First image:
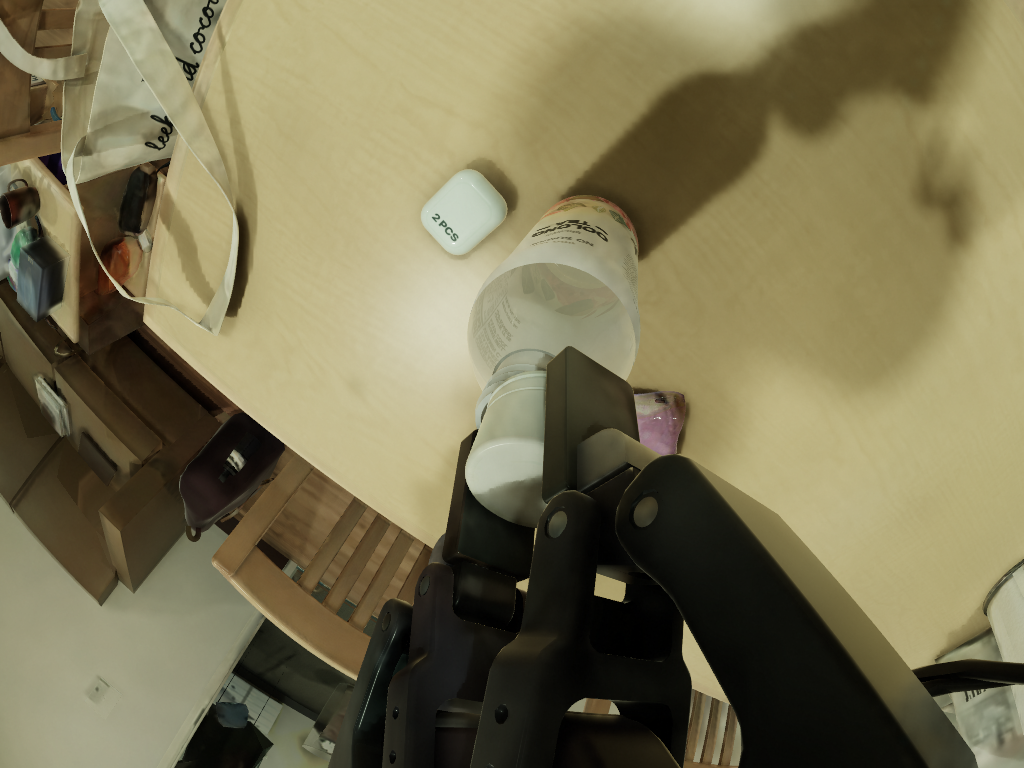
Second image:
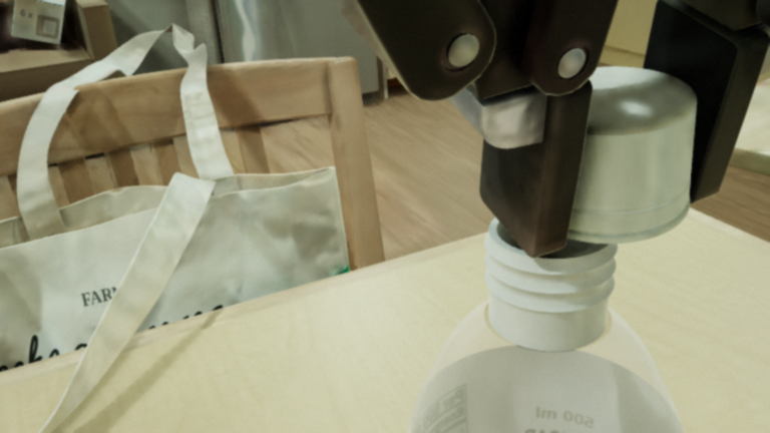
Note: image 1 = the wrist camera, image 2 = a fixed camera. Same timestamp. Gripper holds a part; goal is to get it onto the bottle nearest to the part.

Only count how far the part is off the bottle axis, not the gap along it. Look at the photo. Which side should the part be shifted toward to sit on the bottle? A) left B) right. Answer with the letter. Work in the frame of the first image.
A
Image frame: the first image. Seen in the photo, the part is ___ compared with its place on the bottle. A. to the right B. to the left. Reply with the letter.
A
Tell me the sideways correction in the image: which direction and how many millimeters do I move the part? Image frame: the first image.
Left, 7.0 mm
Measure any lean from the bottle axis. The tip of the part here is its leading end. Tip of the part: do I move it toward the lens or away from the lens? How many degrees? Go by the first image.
Away from the lens, 6°
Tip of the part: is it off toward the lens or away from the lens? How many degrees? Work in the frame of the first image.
Toward the lens, 6°
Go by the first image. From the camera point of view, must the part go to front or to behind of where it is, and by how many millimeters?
To behind, 8.7 mm
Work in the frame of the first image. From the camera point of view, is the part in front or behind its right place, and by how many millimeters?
In front, 8.7 mm
